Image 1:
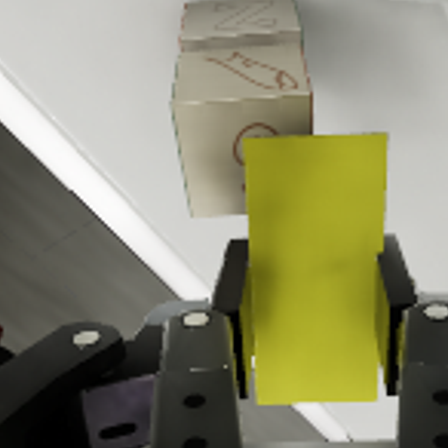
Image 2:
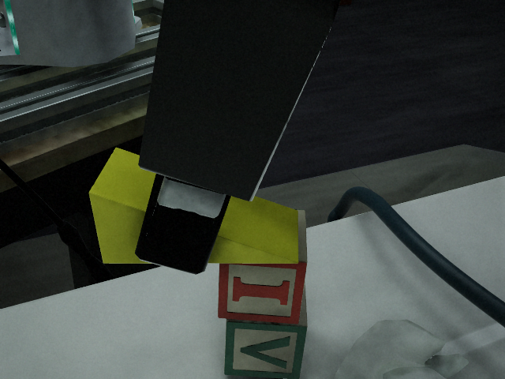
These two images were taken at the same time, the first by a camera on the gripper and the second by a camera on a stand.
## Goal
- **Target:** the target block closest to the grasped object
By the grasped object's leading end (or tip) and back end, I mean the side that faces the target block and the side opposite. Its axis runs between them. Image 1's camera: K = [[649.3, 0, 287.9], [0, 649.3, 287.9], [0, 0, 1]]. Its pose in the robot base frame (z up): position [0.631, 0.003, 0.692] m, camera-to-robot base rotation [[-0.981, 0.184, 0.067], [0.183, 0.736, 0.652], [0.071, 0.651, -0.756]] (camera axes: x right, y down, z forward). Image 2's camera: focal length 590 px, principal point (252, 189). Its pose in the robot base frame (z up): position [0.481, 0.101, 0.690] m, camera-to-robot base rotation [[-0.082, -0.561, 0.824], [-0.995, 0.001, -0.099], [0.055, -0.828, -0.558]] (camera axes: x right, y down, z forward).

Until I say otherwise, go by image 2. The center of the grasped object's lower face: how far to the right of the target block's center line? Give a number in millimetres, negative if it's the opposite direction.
-20.1
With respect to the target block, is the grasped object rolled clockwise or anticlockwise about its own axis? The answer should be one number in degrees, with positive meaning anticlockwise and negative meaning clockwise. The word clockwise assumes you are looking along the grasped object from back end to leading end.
-1
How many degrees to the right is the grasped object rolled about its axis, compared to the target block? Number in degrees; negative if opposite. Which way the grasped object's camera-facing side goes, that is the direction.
-1
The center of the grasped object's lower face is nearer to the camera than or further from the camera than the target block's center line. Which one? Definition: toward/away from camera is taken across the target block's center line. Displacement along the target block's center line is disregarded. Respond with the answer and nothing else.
nearer
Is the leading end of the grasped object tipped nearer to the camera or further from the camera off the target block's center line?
nearer
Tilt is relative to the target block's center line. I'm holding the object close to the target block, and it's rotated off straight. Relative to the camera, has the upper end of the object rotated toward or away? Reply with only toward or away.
away
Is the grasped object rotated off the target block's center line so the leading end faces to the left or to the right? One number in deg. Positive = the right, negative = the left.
6
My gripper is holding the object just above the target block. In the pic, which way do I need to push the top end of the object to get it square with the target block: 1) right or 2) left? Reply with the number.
1
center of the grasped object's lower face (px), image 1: (314, 242)
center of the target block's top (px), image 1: (247, 160)
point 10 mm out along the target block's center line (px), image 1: (248, 183)
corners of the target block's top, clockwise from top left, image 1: (168, 104), (314, 92), (317, 209), (189, 220)
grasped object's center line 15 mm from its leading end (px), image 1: (317, 288)
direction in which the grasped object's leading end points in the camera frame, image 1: [-0.01, -0.74, 0.68]
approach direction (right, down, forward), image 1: [-0.07, -0.65, 0.76]
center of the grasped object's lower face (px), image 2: (205, 236)
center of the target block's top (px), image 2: (265, 231)
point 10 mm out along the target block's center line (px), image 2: (267, 208)
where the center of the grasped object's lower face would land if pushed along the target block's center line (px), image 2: (205, 252)
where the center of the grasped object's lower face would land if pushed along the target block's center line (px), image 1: (311, 225)
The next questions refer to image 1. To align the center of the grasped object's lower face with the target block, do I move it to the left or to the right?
left
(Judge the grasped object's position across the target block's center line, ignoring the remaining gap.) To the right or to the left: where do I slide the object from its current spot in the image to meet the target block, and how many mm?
To the left, 13.3 mm
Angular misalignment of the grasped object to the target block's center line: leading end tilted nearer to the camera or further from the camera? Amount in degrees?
6° nearer
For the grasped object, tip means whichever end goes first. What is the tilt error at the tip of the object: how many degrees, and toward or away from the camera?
6° toward the camera
